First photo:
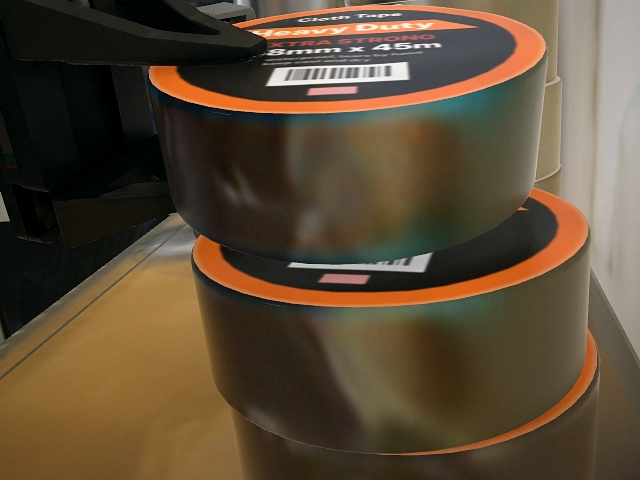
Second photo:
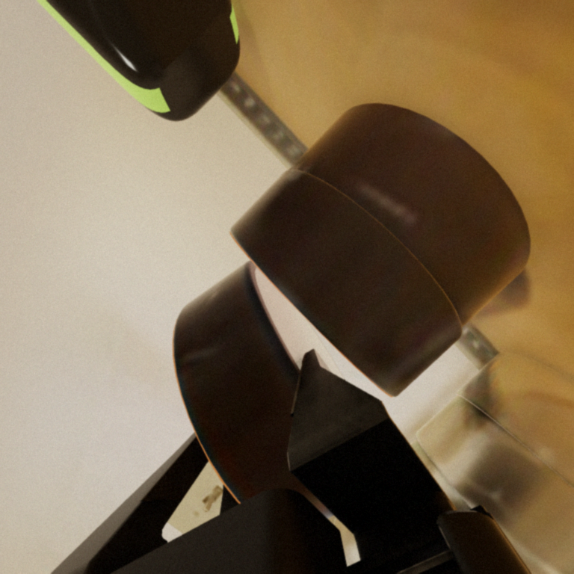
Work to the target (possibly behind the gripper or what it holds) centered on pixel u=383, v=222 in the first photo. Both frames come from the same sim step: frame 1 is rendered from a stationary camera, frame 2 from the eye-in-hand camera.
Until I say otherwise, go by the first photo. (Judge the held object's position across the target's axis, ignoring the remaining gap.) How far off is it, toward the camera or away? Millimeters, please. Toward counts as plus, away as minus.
-21.4 mm
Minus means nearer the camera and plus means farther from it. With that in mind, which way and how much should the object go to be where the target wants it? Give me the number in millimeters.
-21.4 mm
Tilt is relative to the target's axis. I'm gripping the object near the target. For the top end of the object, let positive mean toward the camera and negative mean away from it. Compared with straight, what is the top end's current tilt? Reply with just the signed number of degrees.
11
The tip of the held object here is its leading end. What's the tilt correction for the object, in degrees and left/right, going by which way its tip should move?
2° right
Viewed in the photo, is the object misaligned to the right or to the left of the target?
Left
